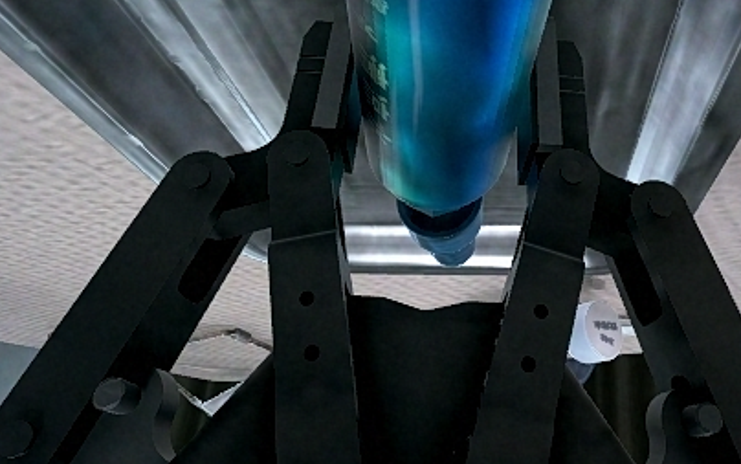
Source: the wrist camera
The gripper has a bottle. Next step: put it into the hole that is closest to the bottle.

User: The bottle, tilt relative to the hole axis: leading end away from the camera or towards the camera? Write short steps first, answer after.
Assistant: If it were straight, the bottle would be seen about 26° from end-on
It's seen about 24° from end-on
Its tail end leans 26 - 24 = 2° towards the camera, so its leading end points away from the camera
Final answer: away

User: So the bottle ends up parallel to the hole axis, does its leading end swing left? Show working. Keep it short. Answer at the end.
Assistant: Leading end at (435, 182)
50 mm back along its center line: (441, 99)
If it were straight, that would be at (411, 97)
The difference has a component of 28.2 px right
At about 4.01 px/mm, that's 28.2 / 4.01 = 7.0 mm
Its tail end leans asin(7.0 / 50) = 8° that way, so its leading end points left
Final answer: no
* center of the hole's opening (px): (439, 197)
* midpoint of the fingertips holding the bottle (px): (445, 47)
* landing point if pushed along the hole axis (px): (439, 197)
